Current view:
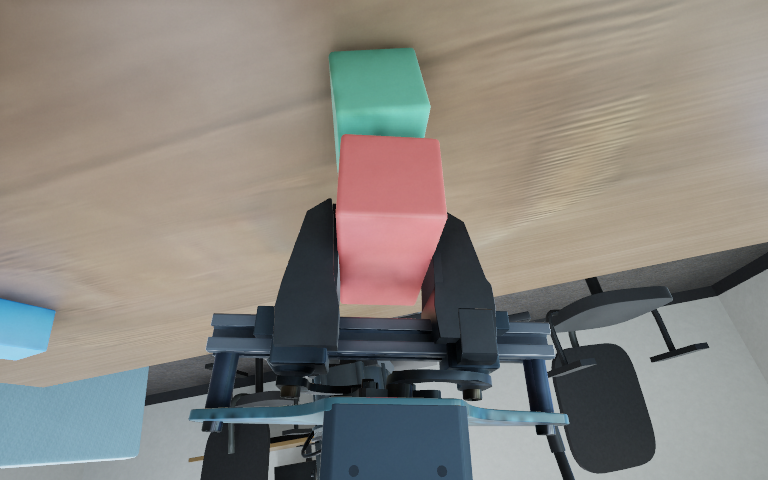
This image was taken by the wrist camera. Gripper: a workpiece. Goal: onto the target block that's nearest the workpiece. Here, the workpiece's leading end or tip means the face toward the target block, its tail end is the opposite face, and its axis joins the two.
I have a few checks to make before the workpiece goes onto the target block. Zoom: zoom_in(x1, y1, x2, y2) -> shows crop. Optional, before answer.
zoom_in(220, 50, 530, 360)
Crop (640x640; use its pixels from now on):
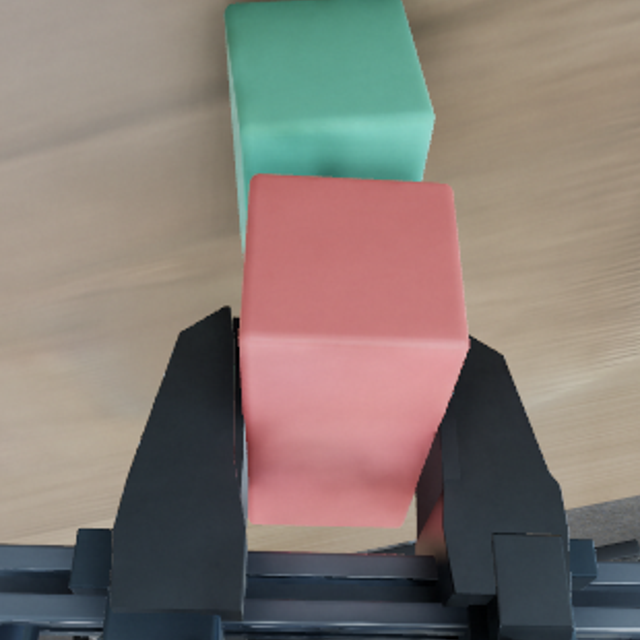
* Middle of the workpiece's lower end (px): (337, 304)
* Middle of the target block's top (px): (331, 250)
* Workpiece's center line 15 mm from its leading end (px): (337, 376)
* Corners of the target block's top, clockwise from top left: (239, 130), (439, 116), (393, 332), (254, 346)
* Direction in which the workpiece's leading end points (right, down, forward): [-0.01, -0.86, 0.52]
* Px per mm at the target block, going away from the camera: 3.3
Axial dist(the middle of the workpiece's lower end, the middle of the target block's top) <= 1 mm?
No
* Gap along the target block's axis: 11.9 mm
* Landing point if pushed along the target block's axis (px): (327, 249)
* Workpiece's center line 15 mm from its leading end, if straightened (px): (350, 378)
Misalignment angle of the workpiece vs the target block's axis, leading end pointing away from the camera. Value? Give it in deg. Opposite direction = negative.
4
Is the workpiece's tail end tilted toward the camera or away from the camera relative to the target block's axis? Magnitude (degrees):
4° toward
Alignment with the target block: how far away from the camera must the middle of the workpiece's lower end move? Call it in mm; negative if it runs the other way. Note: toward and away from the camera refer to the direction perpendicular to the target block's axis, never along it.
0.6
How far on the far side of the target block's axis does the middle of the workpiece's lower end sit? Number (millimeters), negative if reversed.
-0.6
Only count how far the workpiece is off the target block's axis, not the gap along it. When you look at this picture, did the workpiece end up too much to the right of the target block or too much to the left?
left
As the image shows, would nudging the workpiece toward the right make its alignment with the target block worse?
No
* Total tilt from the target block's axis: 9°
